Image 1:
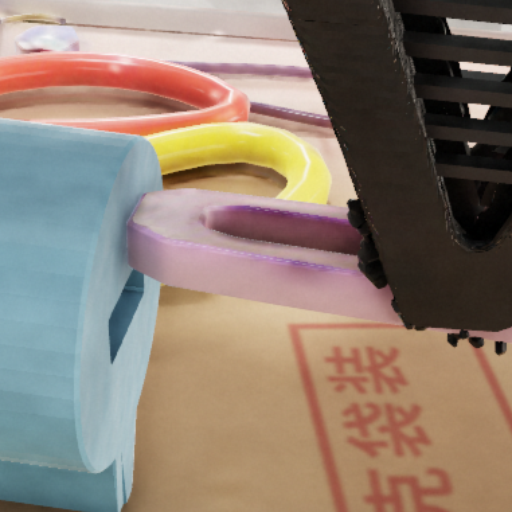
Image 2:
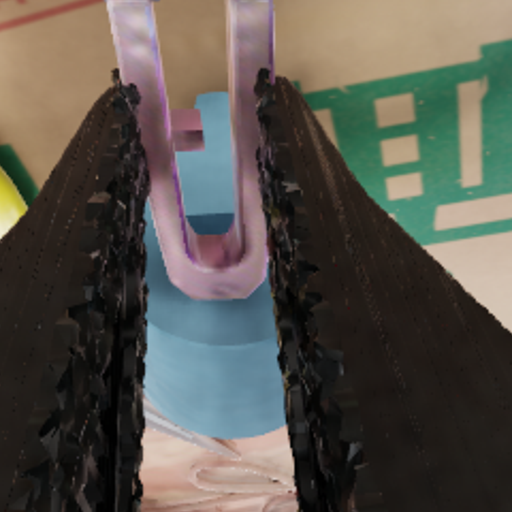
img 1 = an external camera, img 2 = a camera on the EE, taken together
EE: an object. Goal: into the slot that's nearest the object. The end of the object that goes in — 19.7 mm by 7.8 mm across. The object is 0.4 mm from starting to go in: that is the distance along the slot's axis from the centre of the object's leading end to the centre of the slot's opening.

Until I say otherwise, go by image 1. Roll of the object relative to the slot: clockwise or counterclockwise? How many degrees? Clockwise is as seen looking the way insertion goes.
clockwise, 2 deg
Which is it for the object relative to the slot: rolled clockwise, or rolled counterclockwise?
clockwise
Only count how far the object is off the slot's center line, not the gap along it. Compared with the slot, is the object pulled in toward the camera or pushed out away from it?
Pulled in
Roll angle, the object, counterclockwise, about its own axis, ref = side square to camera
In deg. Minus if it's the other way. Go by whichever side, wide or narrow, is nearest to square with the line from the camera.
28
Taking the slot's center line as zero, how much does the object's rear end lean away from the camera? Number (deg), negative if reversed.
1
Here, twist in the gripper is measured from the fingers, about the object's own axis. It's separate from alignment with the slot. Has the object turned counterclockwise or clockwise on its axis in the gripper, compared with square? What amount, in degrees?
clockwise, 2 deg
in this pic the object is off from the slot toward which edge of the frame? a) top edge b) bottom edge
a
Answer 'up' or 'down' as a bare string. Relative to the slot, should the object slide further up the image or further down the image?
down
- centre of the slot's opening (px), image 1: (127, 305)
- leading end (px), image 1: (133, 228)
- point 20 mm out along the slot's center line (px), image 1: (264, 323)
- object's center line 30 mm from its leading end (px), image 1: (345, 258)
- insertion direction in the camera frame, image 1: [-0.99, -0.13, 0.04]
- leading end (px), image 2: (217, 282)
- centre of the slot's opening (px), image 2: (227, 231)
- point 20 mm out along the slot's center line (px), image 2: (223, 166)
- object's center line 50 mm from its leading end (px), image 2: (199, 92)
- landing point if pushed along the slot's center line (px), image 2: (217, 283)
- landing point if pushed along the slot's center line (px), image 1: (131, 228)
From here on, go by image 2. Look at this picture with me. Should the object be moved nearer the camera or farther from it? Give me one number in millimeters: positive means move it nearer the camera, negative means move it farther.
-11.4 mm
